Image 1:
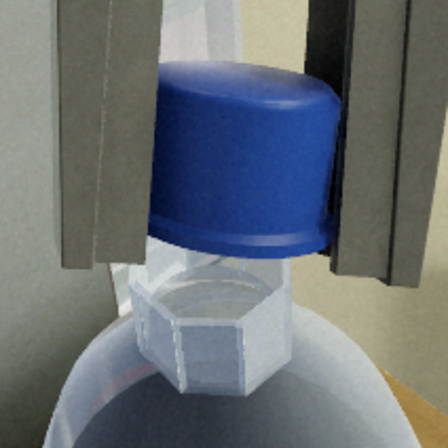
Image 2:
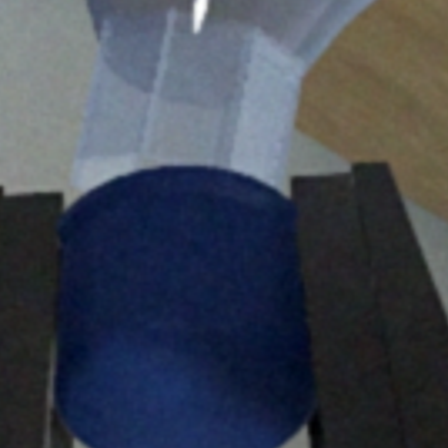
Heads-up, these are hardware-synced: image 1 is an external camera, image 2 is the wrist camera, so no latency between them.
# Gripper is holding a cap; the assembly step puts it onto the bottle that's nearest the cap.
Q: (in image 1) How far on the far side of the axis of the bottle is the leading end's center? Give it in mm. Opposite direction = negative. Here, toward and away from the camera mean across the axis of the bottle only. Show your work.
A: Image 1: leading end at (223, 216), bottle at (208, 259)
Image 2: leading end at (180, 262), bottle at (171, 193)
Let g be the gap along the axis, d the offset away from image 1's camera, and s the offset to the right in image 1
s ≈ 2.9 mm
In image 1 it looks 6.6 mm out along the axis: 0.64 g + 0.77 d - 0.01 s = 6.6
In image 2 it looks 8.4 mm out along the axis: 0.95 g - 0.3 d - 0.01 s = 8.4
Solving: g = 9.2 mm, d = 1.0 mm
So: 1.0
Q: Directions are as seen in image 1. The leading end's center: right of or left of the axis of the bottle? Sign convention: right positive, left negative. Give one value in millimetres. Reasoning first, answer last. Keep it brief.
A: Leading end at (223, 216), bottle at (208, 259)
Gap along the axis ≈ 9.1 mm
Pushed straight on, it lands at (225, 253)
Its miss has a component of 17.8 px right
Scale that way ≈ 6.13 px/mm
Offset = 17.8 / 6.13 = 2.9 mm
So: 2.9
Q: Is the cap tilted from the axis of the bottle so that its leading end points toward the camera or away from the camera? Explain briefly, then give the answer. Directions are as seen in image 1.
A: If it were straight, the cap would be seen about 42° from end-on
It's seen about 71° from end-on
Its rear end leans 71 - 42 = 29° away from the camera, so its leading end points toward the camera
So: Toward
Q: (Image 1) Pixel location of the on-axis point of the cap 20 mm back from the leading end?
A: (236, 95)
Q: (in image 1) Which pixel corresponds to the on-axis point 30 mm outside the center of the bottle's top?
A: (196, 125)
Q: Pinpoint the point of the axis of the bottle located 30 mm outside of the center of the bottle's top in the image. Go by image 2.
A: (124, 421)
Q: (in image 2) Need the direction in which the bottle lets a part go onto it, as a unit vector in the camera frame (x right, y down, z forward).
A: [0.20, -0.95, 0.25]
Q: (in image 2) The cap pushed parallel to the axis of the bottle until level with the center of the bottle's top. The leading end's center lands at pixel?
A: (194, 195)
